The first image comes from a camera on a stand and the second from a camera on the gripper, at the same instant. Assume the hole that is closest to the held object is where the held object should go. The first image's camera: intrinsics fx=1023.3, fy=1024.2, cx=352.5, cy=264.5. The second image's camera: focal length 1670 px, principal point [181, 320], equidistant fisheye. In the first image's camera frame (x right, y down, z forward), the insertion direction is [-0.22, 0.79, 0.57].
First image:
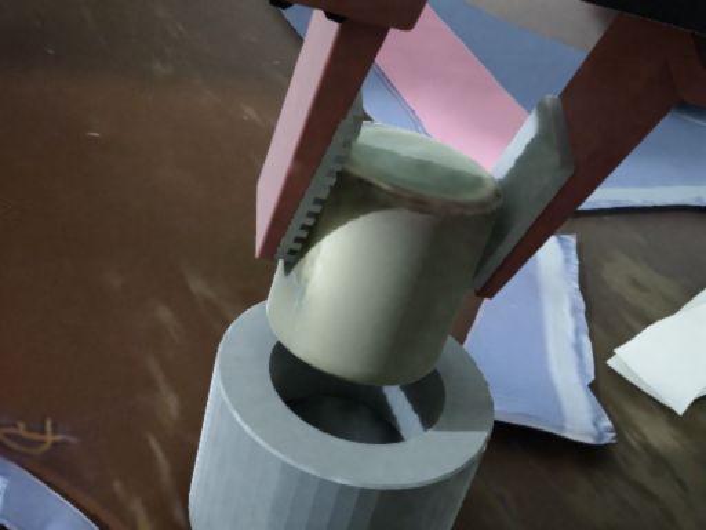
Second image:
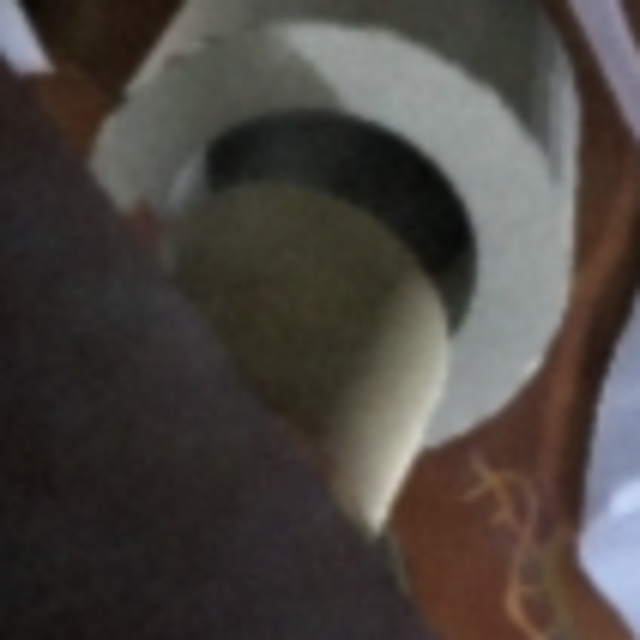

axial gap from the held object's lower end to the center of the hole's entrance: 9 mm
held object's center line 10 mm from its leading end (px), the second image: [267, 366]
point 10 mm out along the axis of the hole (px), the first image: [369, 342]
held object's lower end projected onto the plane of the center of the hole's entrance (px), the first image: [342, 363]
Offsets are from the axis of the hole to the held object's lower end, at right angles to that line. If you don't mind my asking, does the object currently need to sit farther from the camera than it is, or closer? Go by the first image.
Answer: closer
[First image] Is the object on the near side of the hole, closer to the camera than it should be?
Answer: No
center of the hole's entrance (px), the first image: [358, 377]
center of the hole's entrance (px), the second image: [318, 256]
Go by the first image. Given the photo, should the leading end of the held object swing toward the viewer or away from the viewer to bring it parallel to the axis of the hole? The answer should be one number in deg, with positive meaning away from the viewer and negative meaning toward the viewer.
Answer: 8
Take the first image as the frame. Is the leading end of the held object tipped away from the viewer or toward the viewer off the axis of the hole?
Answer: toward
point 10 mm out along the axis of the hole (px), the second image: [305, 296]
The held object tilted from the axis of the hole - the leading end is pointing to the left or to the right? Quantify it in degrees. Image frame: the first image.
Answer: left, 3 degrees
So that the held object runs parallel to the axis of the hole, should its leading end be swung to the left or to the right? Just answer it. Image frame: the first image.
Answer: right
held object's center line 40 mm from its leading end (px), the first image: [411, 166]
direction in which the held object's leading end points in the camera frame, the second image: [0.36, -0.48, 0.80]
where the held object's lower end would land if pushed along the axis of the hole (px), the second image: [306, 289]
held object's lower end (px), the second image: [294, 324]
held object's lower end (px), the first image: [351, 333]
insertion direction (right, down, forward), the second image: [0.23, -0.50, 0.84]
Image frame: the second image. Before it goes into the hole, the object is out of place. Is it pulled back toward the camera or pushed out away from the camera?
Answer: Pushed out
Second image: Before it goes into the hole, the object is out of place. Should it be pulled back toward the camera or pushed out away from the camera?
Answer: Pulled back
